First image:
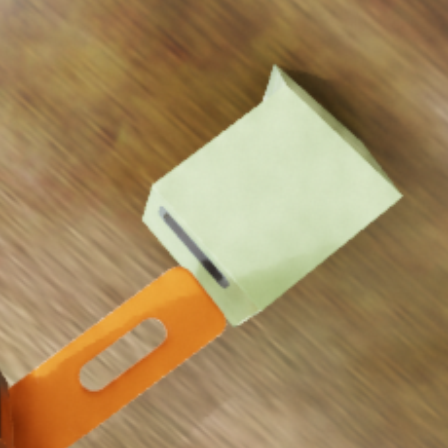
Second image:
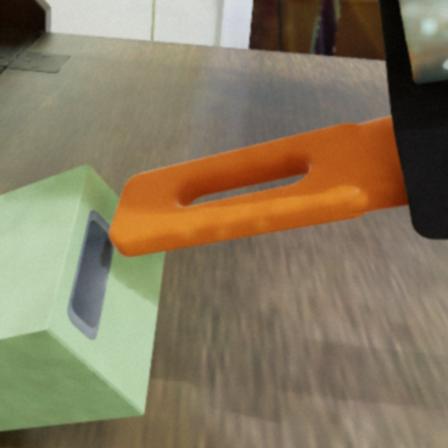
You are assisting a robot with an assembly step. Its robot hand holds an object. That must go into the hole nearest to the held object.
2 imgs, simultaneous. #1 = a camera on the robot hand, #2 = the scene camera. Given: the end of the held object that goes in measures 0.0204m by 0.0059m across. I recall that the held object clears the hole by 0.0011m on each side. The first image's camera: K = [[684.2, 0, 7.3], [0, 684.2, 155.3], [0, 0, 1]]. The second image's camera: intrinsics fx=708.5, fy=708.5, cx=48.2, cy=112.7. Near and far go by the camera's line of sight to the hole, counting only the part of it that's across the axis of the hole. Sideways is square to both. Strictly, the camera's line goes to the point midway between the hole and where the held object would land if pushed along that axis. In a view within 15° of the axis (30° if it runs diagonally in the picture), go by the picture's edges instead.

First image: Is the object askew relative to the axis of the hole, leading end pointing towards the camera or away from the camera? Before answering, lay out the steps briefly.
If it were straight, the object would be seen about 76° from end-on
It's seen about 80° from end-on
Its back end leans 80 - 76 = 4° away from the camera, so its leading end points towards the camera
Answer: Towards
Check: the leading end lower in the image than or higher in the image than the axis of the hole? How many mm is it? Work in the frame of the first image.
Lower, 11.2 mm
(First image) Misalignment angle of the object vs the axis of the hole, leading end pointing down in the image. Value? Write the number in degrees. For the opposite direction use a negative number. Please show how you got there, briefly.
Leading end at (206, 292)
50 mm back along its center line: (51, 408)
If it were straight, that would be at (53, 413)
The difference has a component of 4.3 px up in the image
At about 4.17 px/mm, that's 4.3 / 4.17 = 1.0 mm
Its back end leans asin(1.0 / 50) = 1° that way, so its leading end points down in the image
Answer: 1
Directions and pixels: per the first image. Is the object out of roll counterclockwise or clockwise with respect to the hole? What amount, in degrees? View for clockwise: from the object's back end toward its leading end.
Clockwise, 6°
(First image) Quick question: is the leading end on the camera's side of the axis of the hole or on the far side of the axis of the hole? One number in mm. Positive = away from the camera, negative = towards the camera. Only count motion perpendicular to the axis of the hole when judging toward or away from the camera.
-2.2
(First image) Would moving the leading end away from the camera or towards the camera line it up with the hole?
Away
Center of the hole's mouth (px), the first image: (192, 246)
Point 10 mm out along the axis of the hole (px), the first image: (163, 269)
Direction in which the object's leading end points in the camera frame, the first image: [0.81, -0.58, 0.06]
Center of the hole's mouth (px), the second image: (93, 271)
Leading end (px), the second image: (120, 216)
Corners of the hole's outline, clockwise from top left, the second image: (91, 216), (113, 238), (94, 332), (70, 309)
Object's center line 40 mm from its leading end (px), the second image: (313, 175)
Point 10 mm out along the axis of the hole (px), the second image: (134, 261)
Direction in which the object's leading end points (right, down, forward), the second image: [-0.80, 0.26, 0.54]
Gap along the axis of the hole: 5.6 mm
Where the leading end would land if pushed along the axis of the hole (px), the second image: (98, 223)
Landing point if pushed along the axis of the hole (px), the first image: (222, 279)
